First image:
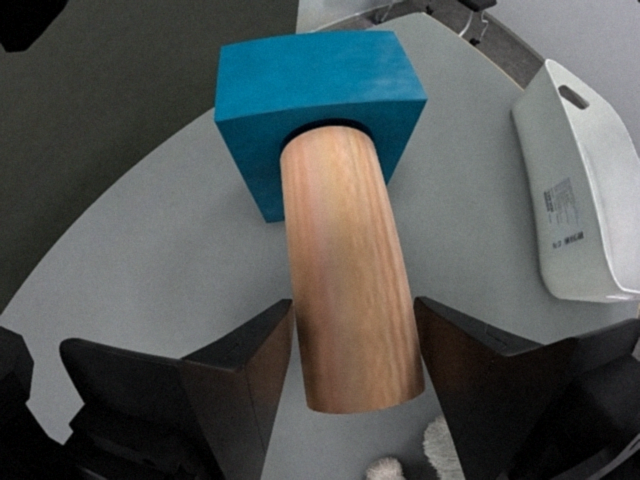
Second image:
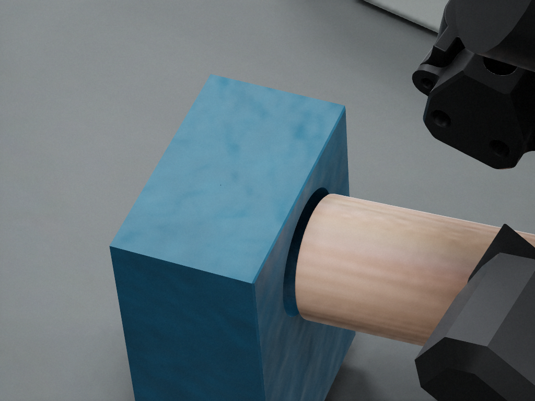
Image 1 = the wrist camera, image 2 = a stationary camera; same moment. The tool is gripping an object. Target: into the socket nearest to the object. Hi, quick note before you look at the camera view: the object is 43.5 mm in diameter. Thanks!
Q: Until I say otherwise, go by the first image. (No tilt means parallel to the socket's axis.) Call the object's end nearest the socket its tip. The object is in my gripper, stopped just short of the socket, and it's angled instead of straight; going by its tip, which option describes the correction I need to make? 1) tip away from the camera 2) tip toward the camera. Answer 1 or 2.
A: 2

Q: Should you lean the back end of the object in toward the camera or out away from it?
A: away

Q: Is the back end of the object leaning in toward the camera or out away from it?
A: toward
